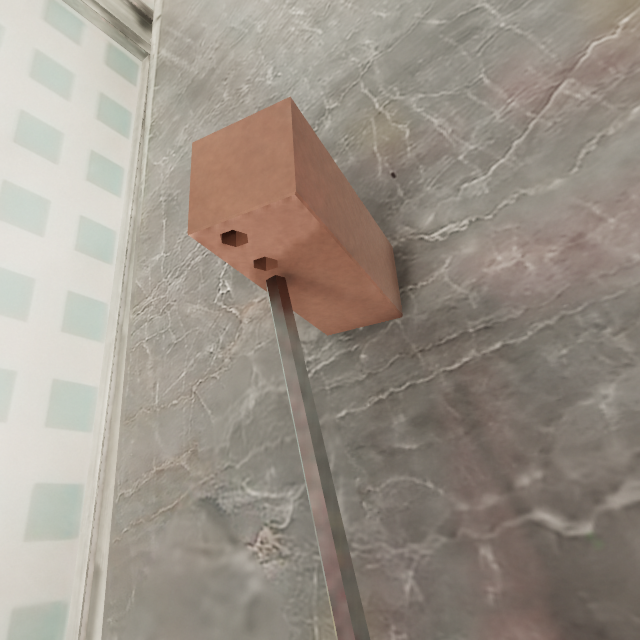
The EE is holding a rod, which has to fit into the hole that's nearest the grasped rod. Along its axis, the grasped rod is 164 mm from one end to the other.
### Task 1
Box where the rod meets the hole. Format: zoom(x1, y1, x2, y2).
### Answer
zoom(180, 240, 370, 430)
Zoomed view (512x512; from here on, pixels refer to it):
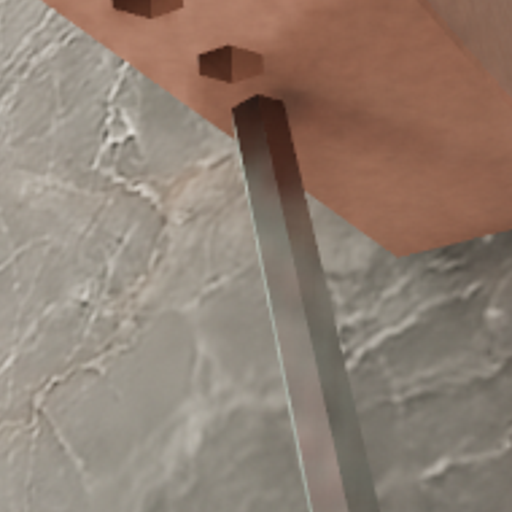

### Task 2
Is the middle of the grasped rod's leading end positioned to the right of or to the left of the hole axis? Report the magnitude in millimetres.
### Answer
Right, 2.2 mm

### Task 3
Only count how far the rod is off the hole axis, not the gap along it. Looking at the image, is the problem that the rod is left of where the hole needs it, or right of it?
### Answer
It's right of it.

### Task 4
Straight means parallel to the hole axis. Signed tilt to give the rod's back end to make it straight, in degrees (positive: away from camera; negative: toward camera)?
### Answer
+15.1°

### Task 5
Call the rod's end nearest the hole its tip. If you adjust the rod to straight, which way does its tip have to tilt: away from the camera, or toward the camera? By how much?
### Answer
Toward the camera, 15.1 degrees

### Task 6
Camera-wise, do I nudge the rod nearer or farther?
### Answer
nearer

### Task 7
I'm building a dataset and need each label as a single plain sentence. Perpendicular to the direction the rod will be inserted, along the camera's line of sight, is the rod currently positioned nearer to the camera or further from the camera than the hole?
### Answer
It is positioned further from the camera.

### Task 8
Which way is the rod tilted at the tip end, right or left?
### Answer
Left

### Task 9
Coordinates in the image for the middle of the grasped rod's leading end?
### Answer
(258, 114)

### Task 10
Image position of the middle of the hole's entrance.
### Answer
(230, 64)

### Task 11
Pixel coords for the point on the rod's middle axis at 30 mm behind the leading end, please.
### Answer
(322, 409)

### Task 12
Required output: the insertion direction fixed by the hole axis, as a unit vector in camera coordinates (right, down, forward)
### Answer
[-0.07, -0.91, 0.40]

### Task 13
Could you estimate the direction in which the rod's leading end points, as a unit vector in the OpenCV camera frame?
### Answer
[-0.21, -0.76, 0.61]

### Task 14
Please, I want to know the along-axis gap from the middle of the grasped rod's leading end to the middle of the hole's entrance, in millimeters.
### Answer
3.0 mm

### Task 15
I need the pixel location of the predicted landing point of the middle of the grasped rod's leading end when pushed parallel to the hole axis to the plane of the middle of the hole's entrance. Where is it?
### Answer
(257, 84)
